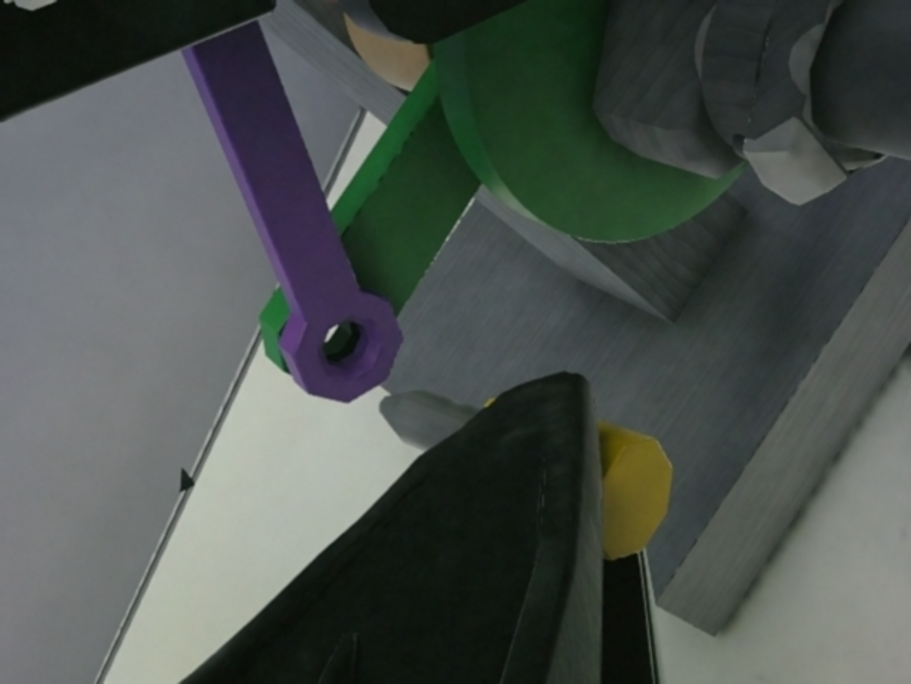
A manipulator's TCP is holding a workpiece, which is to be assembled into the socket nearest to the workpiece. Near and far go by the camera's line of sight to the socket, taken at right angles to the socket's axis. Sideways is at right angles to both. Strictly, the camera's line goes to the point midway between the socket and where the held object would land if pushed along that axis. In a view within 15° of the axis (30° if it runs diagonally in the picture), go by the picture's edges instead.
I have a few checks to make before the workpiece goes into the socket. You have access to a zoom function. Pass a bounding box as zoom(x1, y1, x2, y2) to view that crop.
zoom(190, 150, 530, 490)
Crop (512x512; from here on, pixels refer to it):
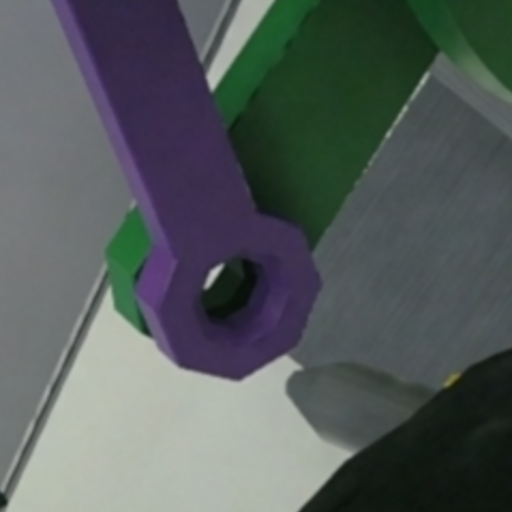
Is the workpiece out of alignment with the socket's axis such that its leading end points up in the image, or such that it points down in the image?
down
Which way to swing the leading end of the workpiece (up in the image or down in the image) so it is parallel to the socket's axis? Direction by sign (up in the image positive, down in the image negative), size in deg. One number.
+11
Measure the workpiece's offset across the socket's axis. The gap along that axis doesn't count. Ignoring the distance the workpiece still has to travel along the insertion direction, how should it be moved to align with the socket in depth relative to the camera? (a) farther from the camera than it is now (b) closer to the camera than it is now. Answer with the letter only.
a
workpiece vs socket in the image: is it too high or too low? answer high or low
low
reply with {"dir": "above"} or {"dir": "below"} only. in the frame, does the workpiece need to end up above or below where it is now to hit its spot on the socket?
{"dir": "above"}
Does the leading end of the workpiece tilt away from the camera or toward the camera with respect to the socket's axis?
toward
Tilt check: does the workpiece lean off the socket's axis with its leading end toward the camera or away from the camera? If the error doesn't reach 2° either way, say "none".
toward
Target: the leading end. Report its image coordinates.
(295,384)
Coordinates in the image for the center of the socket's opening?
(241,297)
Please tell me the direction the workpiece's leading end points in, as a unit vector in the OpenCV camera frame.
[-0.67, -0.20, 0.72]
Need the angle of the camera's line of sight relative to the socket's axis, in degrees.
34°
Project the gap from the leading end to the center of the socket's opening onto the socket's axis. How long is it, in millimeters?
23.5 mm
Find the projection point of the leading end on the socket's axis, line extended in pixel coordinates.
(355,381)
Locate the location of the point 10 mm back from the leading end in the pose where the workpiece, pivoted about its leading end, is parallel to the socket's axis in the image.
(351,427)
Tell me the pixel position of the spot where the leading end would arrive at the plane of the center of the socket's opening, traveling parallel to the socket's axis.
(185,298)
